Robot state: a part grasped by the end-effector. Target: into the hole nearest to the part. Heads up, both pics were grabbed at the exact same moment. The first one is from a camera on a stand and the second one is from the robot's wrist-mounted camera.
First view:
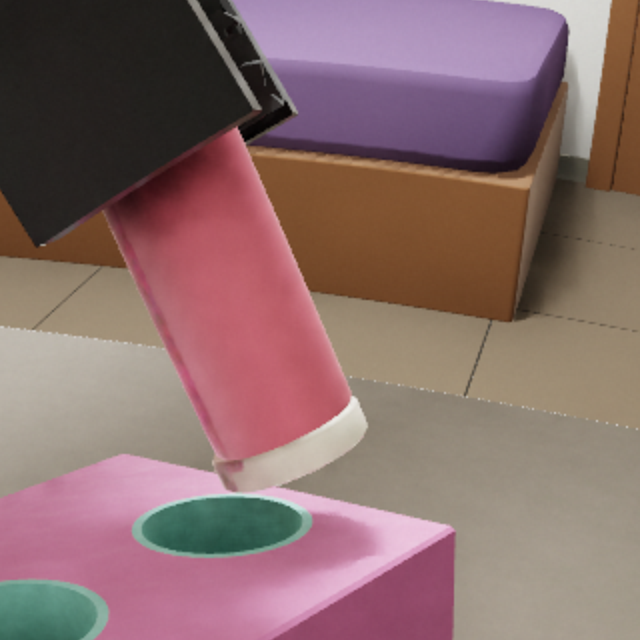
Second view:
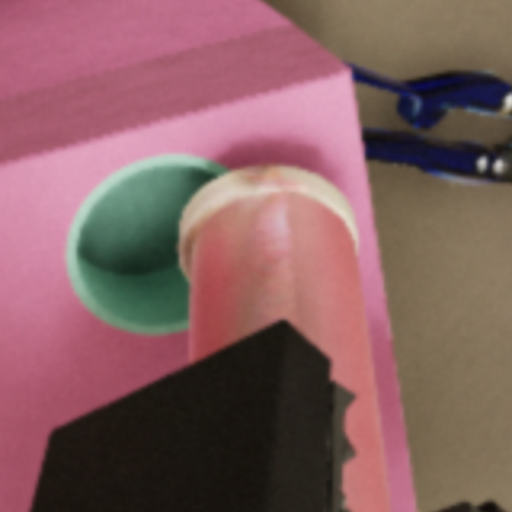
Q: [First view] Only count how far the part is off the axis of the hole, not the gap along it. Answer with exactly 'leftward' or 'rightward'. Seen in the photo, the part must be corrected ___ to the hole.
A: leftward

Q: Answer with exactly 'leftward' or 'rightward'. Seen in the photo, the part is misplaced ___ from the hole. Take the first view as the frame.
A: rightward

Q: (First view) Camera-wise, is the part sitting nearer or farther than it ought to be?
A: nearer

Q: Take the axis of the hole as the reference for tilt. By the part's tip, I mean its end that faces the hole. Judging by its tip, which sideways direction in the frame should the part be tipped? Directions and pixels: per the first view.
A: Left

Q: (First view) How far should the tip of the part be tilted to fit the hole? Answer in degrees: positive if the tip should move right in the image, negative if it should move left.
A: -21°

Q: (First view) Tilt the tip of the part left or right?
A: Left
